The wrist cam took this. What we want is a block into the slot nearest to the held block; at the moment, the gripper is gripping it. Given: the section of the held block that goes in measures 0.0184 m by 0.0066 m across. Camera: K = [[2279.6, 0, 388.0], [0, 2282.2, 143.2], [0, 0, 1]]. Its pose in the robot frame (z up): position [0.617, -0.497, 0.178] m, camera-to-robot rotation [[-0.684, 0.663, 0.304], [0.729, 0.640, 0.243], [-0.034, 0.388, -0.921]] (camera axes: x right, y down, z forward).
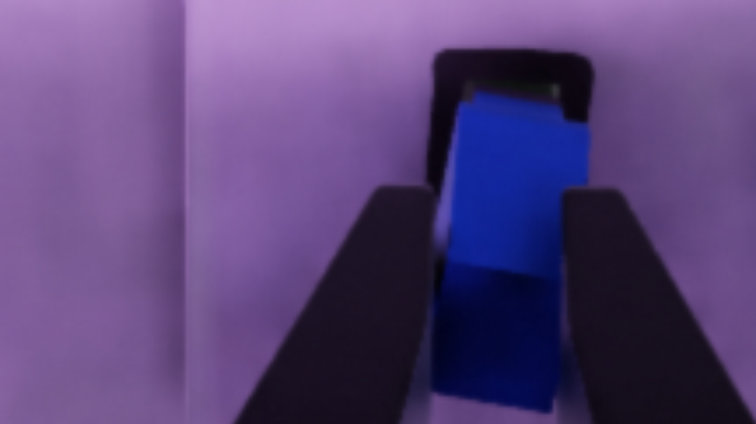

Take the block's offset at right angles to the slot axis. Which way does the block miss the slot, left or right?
left

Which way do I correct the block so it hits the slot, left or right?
right

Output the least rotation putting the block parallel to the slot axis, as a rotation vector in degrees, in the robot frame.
[-3, 3, 0]

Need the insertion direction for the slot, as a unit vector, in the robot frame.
[0.00, 0.00, -1.00]

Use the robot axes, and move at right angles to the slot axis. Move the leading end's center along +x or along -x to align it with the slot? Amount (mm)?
-x, 0.3 mm

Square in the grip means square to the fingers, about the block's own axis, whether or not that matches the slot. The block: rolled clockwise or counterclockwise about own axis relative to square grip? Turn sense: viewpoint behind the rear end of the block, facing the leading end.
clockwise

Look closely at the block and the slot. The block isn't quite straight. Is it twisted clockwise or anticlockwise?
clockwise

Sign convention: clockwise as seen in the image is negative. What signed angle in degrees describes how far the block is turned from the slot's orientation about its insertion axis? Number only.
-8

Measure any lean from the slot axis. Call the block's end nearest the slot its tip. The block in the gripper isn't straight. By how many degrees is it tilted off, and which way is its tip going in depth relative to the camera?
4°, tip away from the camera

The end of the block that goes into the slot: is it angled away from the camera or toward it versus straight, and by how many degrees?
Away from the camera, 4°

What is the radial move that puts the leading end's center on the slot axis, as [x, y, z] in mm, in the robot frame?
[-0.3, 0.9, 0.0]

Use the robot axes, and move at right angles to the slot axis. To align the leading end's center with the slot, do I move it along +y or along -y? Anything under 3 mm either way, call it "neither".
neither

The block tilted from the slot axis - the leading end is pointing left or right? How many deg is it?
0 degrees

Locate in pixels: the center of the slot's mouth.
[505, 197]

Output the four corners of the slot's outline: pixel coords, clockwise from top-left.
[462, 78], [561, 82], [546, 310], [452, 306]

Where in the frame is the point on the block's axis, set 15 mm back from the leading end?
[497, 275]

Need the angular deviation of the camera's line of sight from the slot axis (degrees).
24 degrees

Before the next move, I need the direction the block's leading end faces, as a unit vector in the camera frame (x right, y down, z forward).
[0.03, -0.33, 0.94]

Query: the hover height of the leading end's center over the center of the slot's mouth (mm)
1.7 mm

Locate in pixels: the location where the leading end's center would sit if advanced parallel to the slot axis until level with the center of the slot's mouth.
[494, 192]

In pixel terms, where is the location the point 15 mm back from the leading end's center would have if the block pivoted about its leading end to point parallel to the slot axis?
[497, 288]
